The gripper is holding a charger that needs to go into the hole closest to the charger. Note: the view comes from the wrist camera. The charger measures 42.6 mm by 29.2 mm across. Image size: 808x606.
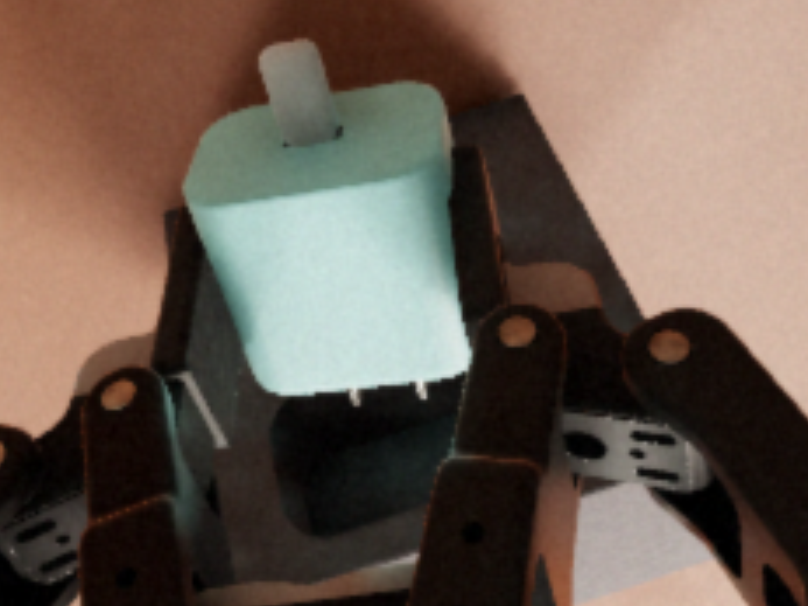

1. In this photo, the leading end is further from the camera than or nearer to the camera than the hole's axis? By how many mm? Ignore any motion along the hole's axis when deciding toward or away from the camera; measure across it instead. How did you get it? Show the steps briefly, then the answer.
Leading end at x=390, y=391, hole at x=385, y=435
Gap along the axis ≈ 17.0 mm
Pushed straight in, it lands at x=408, y=437
Its miss has a component of 11.2 px nearer to the camera
Scale that way ≈ 4.47 px/mm
Offset = 11.2 / 4.47 = 2.5 mm
Answer: nearer, 2.5 mm
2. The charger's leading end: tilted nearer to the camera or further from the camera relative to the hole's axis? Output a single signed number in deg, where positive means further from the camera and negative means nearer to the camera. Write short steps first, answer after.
If it were straight, the charger would be seen about 34° from end-on
It's seen about 46° from end-on
Its tail end leans 46 - 34 = 12° further from the camera, so its leading end points nearer to the camera
Answer: -12
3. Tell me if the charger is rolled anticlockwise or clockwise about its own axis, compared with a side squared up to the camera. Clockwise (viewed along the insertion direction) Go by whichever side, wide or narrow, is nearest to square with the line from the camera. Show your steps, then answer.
Across its leading end, its midline runs from x=354, y=395 to x=427, y=386
Square to the camera, that would run from x=354, y=402 to x=426, y=379
So it's rolled about 16° clockwise
Answer: clockwise
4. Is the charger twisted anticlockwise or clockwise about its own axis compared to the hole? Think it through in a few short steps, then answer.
Across its leading end, its midline runs from x=354, y=395 to x=427, y=386
Matched to the hole, that would run from x=354, y=402 to x=426, y=380
So it's rolled about 15° clockwise
Answer: clockwise
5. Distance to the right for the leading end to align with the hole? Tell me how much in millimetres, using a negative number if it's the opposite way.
-4.1
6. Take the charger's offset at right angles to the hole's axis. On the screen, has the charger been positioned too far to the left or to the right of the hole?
It has been positioned too far to the right.
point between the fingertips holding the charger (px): x=340, y=201
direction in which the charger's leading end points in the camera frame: [0.24, 0.85, 0.47]
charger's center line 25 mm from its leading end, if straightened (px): x=359, y=312
